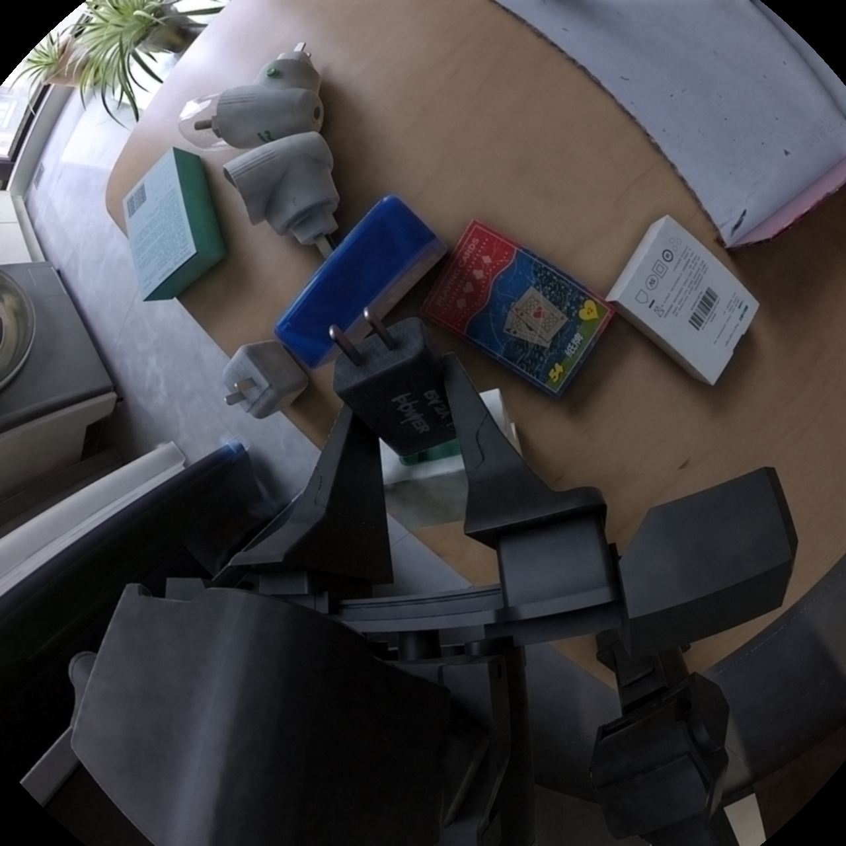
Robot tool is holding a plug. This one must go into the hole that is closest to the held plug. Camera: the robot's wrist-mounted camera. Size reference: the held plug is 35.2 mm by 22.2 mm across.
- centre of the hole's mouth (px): (442, 435)
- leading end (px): (433, 426)
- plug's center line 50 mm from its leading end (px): (367, 343)
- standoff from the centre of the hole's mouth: 7 mm
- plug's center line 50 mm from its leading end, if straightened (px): (379, 327)
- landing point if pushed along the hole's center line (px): (439, 437)

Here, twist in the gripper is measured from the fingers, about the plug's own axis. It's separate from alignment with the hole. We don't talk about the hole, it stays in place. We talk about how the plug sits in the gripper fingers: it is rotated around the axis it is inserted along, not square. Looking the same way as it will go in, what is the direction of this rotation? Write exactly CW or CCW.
CCW

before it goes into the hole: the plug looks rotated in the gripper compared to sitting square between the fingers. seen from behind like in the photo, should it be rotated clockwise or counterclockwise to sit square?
clockwise

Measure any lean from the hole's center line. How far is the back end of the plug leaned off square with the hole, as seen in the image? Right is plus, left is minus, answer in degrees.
-7°

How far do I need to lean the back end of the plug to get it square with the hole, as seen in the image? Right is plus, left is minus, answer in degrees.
7°

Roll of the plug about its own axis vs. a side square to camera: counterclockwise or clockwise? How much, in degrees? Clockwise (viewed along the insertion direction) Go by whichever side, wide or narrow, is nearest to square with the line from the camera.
clockwise, 23 degrees

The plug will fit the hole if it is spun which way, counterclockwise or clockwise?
clockwise

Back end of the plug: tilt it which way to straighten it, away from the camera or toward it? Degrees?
Away from the camera, 6°
